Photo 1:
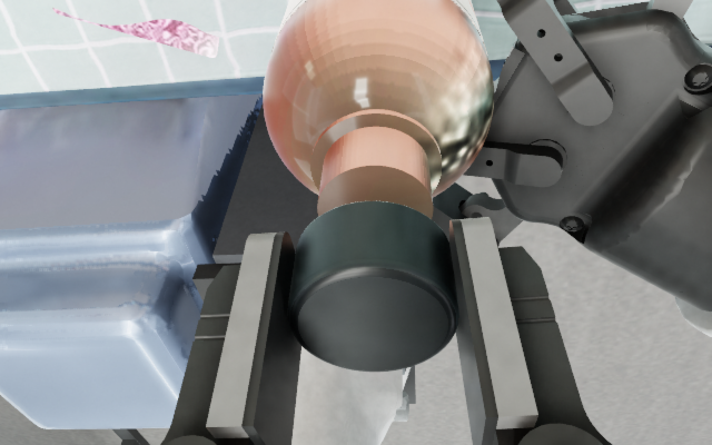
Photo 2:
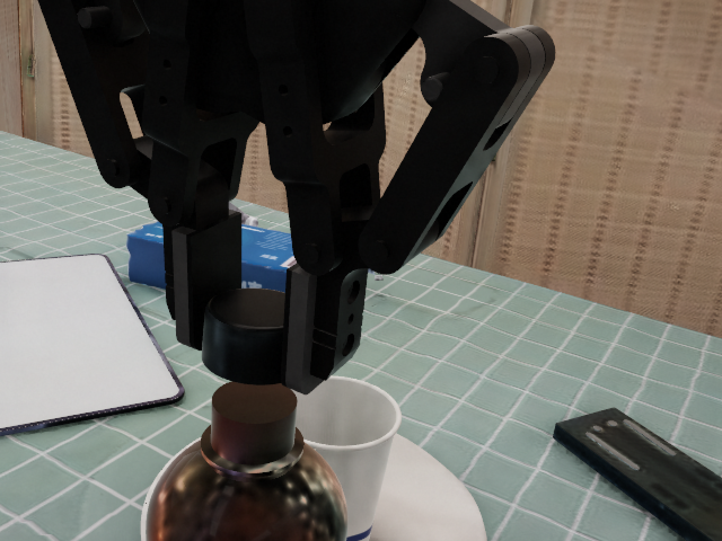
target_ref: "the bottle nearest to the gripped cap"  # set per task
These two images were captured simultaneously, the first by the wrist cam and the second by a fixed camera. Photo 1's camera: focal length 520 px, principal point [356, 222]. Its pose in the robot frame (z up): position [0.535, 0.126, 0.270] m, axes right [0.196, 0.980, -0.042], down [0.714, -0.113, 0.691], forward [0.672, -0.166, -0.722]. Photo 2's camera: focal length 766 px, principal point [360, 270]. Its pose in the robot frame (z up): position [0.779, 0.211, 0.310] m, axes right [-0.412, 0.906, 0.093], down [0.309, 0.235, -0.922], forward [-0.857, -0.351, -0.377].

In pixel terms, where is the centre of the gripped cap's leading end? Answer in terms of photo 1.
[373, 260]
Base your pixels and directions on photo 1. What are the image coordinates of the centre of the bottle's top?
[375, 211]
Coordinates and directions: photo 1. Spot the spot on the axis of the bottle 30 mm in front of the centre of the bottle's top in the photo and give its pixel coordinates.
[372, 327]
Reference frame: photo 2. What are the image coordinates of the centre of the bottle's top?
[254, 399]
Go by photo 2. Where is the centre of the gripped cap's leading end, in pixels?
[255, 359]
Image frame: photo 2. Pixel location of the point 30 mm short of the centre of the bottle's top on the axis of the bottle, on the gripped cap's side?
[259, 307]
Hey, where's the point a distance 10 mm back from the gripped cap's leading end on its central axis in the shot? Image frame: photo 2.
[258, 327]
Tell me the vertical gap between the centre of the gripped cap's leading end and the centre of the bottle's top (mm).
14
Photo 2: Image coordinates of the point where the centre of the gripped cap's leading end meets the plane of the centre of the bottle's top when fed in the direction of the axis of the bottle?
[253, 400]
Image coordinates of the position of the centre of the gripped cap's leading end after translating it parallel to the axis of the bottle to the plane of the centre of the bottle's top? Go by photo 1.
[374, 213]
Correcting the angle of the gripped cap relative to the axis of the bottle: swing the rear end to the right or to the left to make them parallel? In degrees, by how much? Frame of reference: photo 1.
1° left
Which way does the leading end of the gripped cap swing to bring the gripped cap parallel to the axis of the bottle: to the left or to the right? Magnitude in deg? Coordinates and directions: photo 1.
1° right
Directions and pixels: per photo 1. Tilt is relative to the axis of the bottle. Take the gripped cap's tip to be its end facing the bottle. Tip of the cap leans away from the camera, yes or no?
Yes
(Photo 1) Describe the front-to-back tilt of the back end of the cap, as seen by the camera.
Leaning toward the camera
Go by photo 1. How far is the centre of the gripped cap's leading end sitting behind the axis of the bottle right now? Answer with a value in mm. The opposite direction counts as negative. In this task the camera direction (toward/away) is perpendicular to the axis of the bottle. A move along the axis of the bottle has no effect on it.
0
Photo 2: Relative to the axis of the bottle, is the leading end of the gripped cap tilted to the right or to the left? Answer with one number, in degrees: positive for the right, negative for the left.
-2
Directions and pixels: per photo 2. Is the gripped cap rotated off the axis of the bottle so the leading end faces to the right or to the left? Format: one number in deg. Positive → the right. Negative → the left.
-2
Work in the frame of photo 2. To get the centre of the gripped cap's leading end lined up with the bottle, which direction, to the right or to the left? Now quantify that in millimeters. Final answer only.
0 mm
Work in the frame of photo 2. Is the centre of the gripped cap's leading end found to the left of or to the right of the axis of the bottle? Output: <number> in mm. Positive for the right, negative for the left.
0
